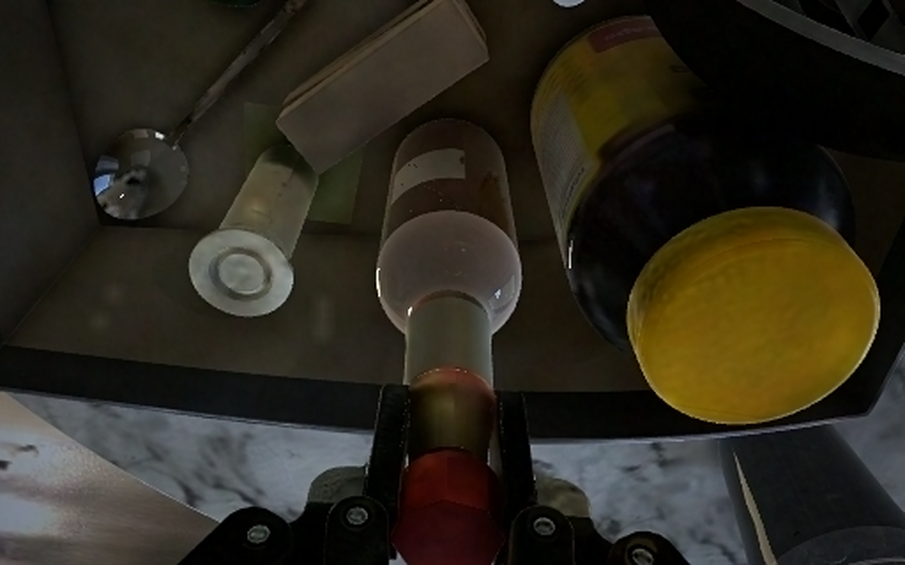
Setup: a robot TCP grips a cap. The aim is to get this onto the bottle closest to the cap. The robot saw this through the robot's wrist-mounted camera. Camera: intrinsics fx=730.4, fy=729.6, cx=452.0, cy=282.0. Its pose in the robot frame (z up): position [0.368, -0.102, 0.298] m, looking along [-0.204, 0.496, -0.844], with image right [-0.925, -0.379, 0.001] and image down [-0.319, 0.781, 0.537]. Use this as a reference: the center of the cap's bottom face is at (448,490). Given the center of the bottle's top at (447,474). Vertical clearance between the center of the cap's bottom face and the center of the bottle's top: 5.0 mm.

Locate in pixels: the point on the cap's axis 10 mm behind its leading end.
(448,524)
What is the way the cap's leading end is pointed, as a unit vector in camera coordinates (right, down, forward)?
[0.01, -0.48, 0.88]
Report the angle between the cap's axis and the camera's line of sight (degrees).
45°
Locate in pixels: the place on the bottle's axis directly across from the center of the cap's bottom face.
(447,490)
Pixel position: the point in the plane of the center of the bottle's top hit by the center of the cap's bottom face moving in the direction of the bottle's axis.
(448,474)
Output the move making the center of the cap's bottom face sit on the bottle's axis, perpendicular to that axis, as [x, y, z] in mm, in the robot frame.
[0.2, 0.2, 0.0]
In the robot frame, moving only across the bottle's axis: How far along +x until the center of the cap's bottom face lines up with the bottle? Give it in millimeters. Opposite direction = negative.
0
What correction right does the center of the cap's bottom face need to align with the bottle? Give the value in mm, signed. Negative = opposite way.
0
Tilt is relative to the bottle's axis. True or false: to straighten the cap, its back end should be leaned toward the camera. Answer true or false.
false
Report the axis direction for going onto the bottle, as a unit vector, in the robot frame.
[0.00, 0.00, -1.00]
